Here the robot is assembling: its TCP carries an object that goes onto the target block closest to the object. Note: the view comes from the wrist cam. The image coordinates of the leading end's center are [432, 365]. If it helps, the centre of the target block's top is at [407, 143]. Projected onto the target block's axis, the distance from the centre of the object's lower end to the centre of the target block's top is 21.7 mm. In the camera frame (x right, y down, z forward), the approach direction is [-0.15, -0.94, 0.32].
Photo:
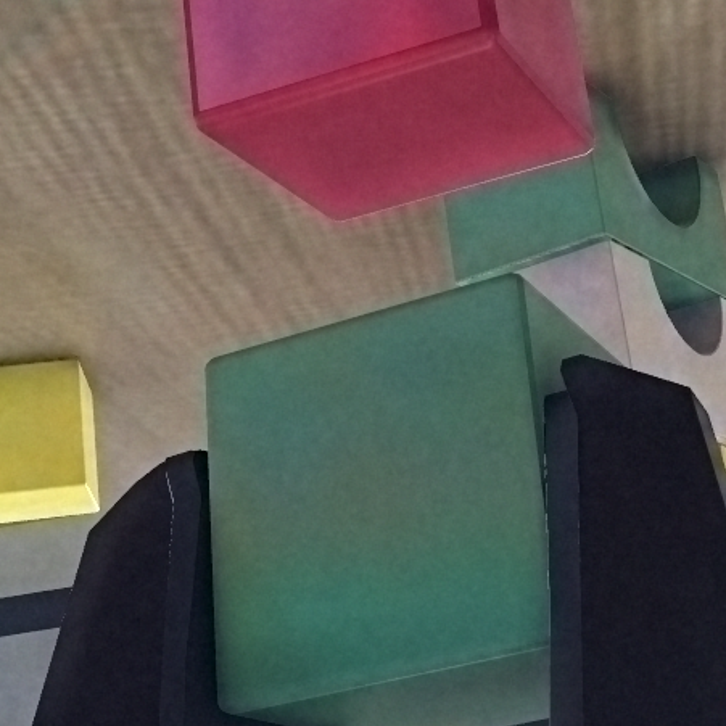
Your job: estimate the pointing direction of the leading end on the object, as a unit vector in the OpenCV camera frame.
[-0.12, -0.91, 0.41]
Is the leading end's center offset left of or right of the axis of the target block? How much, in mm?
left, 0.4 mm
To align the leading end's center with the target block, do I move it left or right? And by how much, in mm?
right, 0.4 mm
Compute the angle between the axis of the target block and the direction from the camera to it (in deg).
66°
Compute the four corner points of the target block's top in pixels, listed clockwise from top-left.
[188, 130], [497, 38], [601, 155], [335, 228]
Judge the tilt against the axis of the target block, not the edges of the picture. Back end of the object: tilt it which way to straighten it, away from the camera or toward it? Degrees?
Away from the camera, 5°
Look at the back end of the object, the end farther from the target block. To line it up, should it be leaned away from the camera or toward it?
Away
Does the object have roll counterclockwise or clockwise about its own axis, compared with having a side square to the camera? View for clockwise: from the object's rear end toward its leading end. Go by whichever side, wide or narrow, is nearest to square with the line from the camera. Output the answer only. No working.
counterclockwise
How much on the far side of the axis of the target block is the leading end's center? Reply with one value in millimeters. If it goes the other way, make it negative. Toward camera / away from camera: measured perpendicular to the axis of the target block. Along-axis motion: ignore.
-0.1
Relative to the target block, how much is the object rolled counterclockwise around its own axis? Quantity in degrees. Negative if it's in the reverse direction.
3
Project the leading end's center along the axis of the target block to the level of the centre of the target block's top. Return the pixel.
[403, 144]
